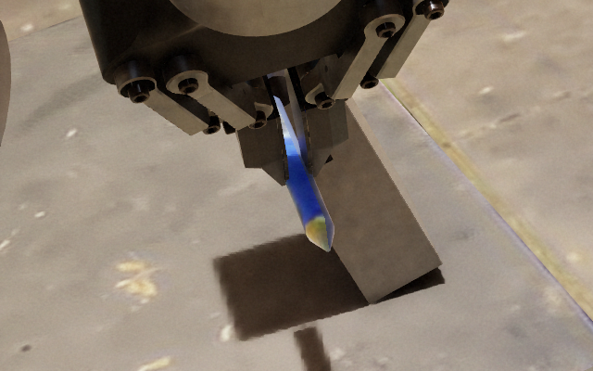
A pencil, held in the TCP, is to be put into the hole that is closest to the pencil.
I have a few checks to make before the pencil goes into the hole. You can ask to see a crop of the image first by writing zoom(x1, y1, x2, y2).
zoom(210, 60, 320, 170)
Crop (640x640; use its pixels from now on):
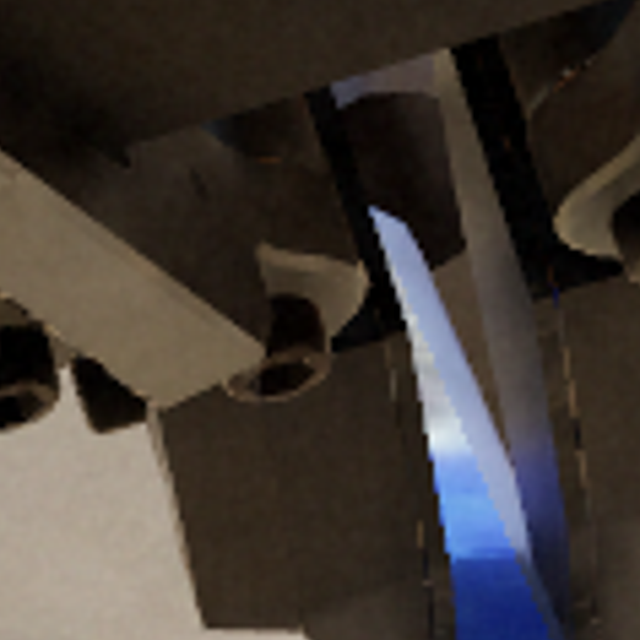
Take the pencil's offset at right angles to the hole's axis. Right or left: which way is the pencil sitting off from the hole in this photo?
left
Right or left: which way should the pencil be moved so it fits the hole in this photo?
right
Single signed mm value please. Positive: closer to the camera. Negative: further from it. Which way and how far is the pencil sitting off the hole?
-2.7
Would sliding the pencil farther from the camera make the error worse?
Yes
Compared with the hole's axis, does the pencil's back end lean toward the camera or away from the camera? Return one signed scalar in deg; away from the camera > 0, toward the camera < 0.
-5
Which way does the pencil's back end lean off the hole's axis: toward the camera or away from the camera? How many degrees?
Toward, 5°
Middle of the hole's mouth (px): (387, 188)
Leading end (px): (346, 274)
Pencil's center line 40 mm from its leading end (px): (486, 615)
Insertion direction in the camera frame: [-0.22, -0.53, 0.82]
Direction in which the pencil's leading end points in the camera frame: [-0.19, -0.47, 0.86]
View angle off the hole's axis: 33°
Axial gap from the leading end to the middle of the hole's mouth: 0.0021 m
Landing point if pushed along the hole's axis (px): (338, 254)
